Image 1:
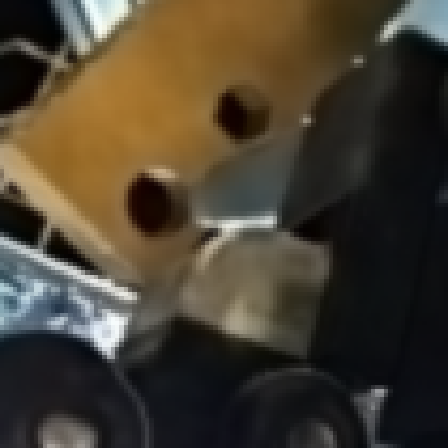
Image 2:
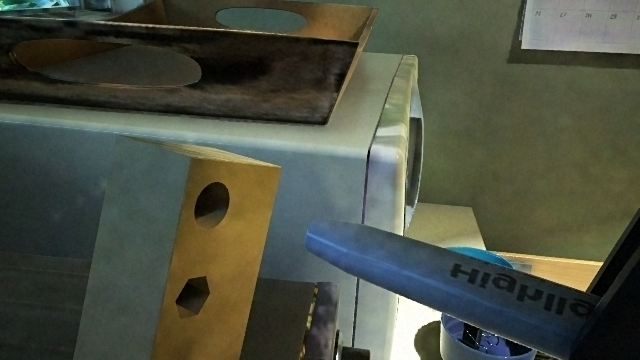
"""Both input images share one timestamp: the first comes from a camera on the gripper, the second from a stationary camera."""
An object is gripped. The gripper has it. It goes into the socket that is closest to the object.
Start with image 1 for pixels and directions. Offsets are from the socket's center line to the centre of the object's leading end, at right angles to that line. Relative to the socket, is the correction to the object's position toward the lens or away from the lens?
Away from the lens
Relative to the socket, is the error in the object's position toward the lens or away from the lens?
Toward the lens
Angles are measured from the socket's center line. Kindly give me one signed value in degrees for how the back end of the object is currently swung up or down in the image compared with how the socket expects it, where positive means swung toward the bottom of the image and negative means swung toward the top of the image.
-3°
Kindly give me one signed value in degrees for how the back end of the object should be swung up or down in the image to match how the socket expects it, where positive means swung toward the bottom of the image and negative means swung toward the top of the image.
+3°
